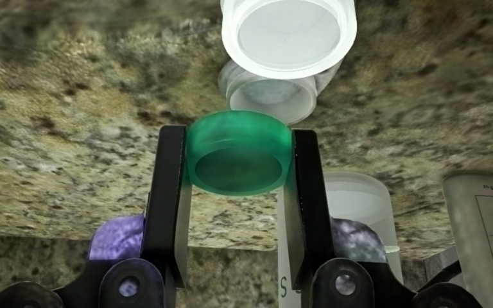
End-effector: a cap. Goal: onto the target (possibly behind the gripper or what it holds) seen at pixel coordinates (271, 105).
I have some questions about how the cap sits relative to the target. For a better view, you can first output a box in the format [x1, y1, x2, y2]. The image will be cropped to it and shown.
[160, 0, 430, 270]
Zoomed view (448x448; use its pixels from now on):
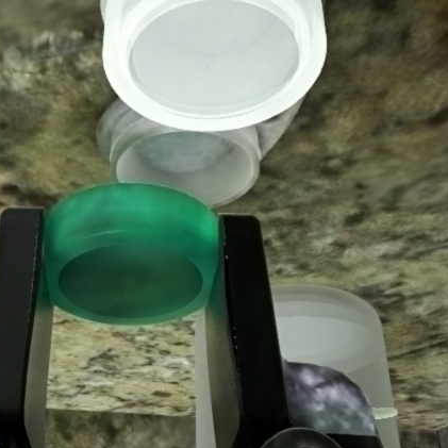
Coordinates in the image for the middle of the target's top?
[184, 174]
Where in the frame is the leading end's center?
[130, 238]
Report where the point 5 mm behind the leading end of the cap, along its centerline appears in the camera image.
[130, 263]
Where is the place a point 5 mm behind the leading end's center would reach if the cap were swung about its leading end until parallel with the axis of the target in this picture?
[129, 264]
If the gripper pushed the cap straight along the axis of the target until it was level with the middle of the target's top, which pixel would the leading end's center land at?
[133, 171]
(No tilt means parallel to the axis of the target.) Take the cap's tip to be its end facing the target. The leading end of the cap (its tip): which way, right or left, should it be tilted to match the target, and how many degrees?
Right, 2°
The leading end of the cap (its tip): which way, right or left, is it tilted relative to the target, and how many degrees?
Left, 2°
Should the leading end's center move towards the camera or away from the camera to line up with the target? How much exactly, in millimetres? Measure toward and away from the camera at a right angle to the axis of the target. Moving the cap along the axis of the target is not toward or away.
1 mm away
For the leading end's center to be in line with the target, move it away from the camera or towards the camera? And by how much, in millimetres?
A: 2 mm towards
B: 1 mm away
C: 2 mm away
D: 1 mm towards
B
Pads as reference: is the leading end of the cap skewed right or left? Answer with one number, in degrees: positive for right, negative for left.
0
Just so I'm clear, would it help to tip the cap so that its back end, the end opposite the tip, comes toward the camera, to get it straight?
No
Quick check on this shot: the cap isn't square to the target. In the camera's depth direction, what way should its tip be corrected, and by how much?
Toward the camera, 6°
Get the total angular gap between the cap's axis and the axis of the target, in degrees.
6
